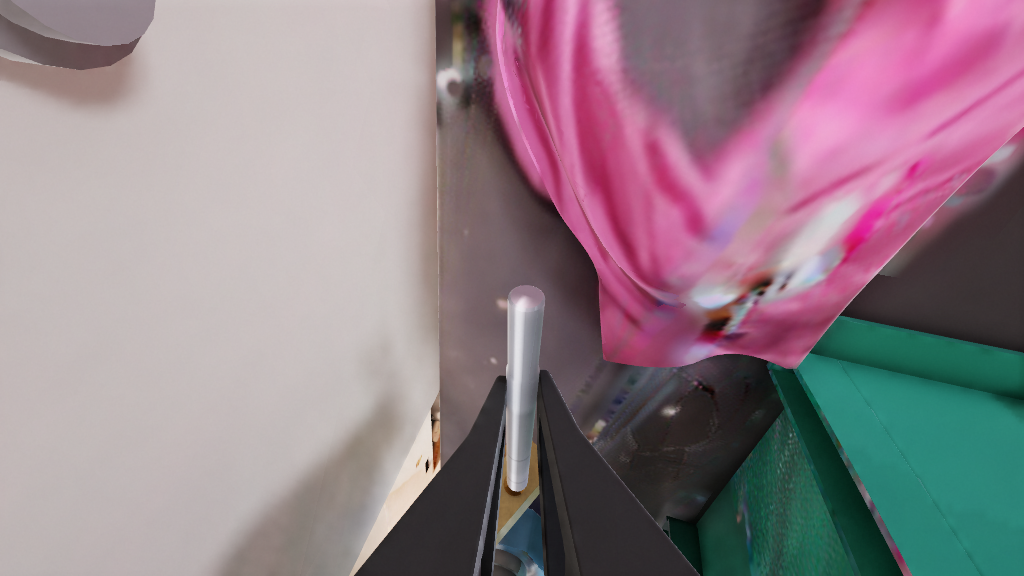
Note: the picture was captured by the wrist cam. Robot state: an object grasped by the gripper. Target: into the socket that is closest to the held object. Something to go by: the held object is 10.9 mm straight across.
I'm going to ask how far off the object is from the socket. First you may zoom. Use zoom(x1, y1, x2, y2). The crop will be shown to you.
zoom(460, 440, 560, 540)
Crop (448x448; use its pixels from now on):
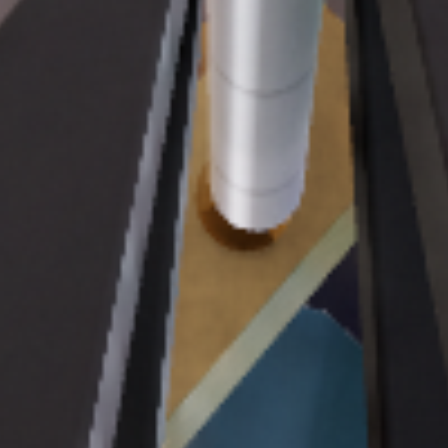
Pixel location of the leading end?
(256, 181)
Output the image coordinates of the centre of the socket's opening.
(244, 196)
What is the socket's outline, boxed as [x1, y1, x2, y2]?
[195, 144, 292, 251]
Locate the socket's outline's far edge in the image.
(257, 146)
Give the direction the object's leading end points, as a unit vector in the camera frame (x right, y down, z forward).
[-0.01, 0.71, 0.70]
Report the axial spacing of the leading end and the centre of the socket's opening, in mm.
15.6
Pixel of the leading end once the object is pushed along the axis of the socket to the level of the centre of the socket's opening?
(245, 223)
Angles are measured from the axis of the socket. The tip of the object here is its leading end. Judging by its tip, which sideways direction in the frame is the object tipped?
Right
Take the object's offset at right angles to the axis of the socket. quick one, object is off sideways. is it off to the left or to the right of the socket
to the right
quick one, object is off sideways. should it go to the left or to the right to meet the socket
to the left
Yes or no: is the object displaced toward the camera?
Yes
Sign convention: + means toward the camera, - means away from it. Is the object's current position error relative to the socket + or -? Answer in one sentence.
The error is +.
